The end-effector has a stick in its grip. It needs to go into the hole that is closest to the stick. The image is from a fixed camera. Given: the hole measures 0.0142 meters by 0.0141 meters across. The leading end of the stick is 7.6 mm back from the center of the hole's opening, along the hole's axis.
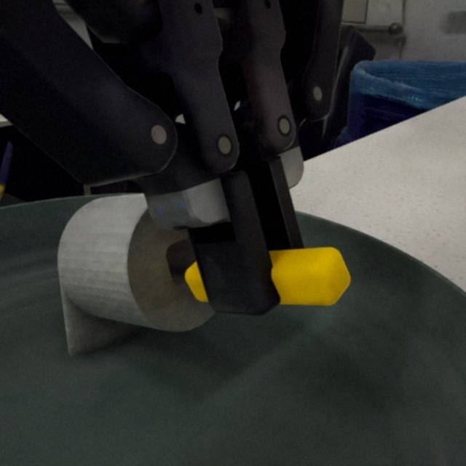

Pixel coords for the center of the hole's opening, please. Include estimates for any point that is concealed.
(185,261)

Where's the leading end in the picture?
(198,278)

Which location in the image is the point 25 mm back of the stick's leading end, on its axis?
(256,277)

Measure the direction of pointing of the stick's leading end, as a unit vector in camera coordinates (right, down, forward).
[-0.69, 0.07, 0.72]

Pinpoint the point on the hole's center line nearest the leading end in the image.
(200,262)

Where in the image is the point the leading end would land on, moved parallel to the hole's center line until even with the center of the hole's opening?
(183,276)

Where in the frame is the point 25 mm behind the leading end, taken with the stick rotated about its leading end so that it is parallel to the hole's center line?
(257,283)

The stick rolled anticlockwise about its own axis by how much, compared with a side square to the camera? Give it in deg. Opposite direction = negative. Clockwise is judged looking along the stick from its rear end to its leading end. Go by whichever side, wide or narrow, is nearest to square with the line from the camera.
35

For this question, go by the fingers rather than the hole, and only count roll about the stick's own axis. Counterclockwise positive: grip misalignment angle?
+14°

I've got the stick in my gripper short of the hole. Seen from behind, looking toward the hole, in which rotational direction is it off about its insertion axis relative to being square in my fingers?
Counter-clockwise

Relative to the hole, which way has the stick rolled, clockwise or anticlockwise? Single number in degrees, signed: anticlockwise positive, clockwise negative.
14

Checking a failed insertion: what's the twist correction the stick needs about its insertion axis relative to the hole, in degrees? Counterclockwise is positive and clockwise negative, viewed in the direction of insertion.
-14°

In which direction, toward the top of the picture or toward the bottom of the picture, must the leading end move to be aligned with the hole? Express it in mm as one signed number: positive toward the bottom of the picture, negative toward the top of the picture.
-5

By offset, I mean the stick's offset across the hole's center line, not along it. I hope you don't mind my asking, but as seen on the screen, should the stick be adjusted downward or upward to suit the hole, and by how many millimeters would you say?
Upward, 5 mm

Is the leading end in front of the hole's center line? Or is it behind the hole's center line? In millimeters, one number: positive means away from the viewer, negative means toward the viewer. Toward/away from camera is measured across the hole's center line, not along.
0

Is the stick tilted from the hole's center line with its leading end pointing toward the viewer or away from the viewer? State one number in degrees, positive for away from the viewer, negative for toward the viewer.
2

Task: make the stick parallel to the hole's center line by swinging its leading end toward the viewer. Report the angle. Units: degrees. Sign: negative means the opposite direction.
2

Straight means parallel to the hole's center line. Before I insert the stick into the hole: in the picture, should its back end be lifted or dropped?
Dropped

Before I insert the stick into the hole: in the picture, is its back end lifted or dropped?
Lifted

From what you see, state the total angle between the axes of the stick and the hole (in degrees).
4
